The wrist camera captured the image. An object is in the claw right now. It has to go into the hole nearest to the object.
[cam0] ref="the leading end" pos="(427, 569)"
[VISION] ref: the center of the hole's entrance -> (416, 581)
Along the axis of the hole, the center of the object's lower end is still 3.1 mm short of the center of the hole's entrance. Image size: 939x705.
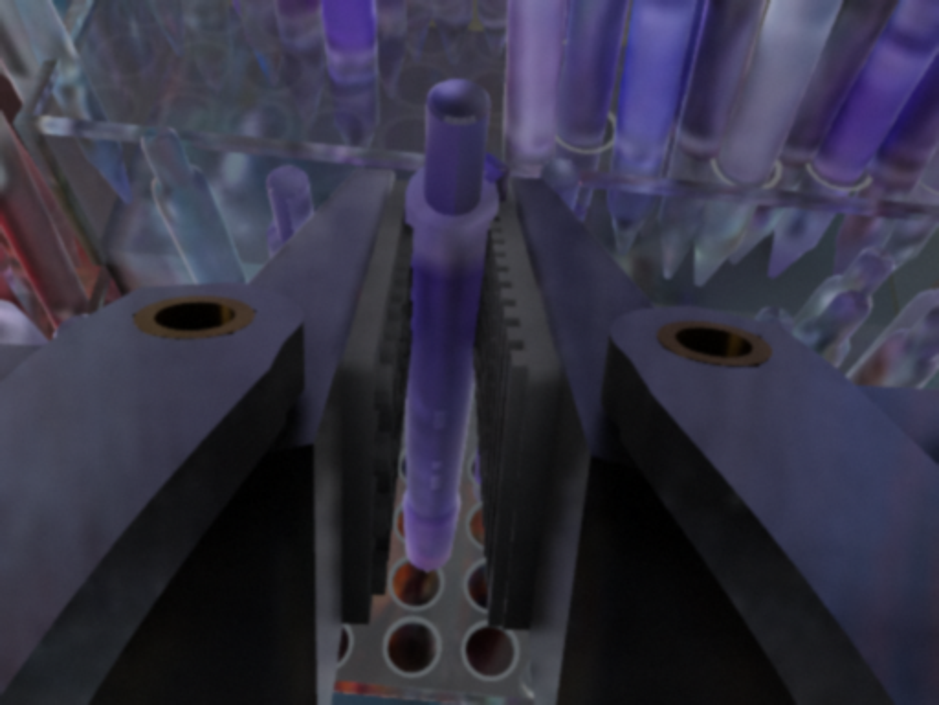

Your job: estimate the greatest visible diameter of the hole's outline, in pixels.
49
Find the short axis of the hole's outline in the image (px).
47
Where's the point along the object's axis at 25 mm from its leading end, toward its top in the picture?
(429, 534)
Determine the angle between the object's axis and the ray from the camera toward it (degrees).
17
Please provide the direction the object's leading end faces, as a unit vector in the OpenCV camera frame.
[-0.06, 0.52, 0.85]
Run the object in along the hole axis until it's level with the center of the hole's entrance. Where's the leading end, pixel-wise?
(427, 572)
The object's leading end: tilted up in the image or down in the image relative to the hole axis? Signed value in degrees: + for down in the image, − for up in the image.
2
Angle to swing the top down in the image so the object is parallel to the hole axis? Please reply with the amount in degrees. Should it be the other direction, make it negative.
2
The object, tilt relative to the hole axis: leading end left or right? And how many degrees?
0°
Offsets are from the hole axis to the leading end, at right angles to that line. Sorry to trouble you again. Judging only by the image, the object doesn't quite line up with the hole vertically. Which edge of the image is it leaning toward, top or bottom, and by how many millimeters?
Top, 2 mm
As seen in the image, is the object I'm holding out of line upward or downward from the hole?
upward
